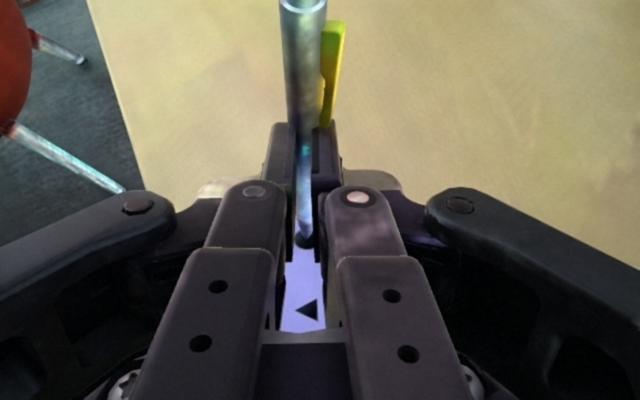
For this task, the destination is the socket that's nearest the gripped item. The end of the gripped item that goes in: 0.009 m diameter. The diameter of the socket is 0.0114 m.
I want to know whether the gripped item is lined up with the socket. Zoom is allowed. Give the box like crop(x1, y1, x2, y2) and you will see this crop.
crop(260, 170, 360, 270)
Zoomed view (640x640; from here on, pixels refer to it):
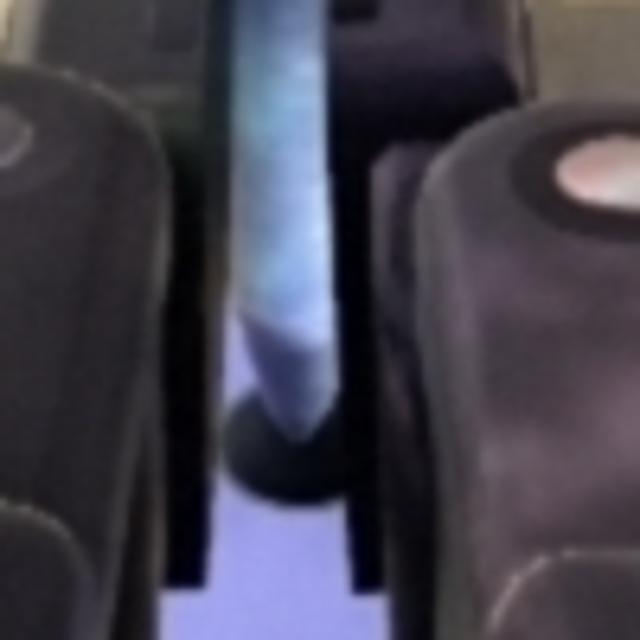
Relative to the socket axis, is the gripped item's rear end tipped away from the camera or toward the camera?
Toward
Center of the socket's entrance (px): (302, 442)
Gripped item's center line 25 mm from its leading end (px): (297, 297)
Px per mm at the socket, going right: 14.4
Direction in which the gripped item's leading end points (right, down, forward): [-0.02, 0.42, 0.91]
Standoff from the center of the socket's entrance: 1.1 mm
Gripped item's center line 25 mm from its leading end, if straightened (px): (302, 184)
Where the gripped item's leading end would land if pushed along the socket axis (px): (298, 448)
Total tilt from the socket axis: 20°
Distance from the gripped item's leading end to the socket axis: 0.6 mm
